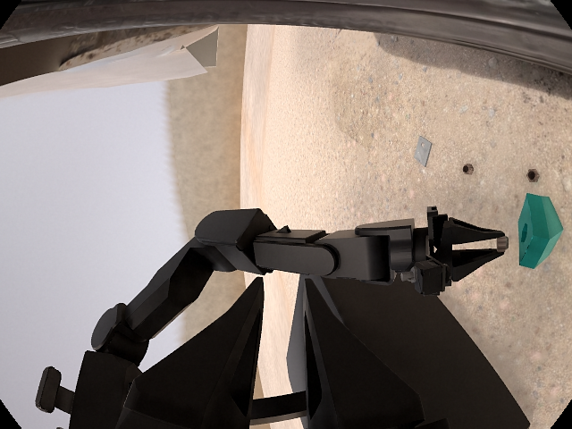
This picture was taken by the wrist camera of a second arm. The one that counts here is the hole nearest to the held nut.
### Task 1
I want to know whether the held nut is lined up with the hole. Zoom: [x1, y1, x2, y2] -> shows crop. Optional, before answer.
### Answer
[470, 190, 570, 290]
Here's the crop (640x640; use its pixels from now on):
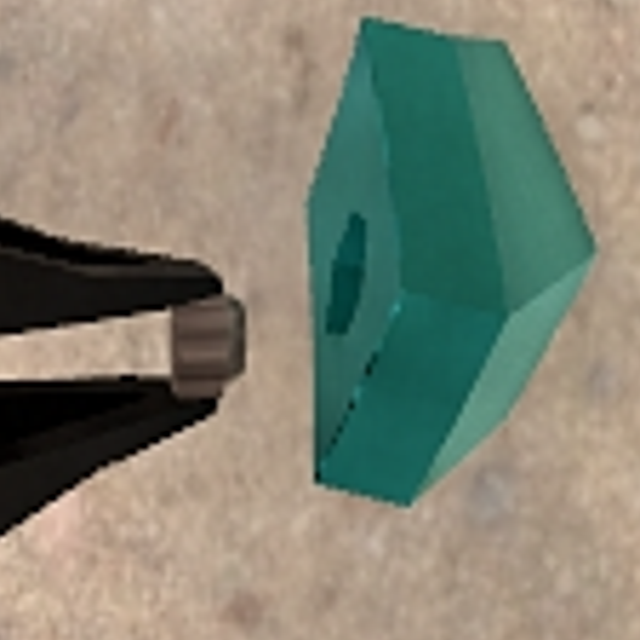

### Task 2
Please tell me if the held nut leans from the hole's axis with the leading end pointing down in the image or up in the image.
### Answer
up

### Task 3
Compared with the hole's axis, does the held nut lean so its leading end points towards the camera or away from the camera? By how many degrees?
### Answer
towards, 5 degrees

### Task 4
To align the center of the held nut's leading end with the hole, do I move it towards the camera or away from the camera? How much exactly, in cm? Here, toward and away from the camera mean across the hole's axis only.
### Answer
Can't tell exactly from this view: probably between 1.10 cm towards and 0.90 cm away. I'd look again from closer, or from another side.
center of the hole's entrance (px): [346, 279]
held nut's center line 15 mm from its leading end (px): [174, 341]
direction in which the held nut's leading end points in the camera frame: [0.68, -0.07, -0.73]
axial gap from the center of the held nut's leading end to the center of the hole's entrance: 2.01 cm
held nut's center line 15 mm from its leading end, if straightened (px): [177, 322]
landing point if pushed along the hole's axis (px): [329, 359]
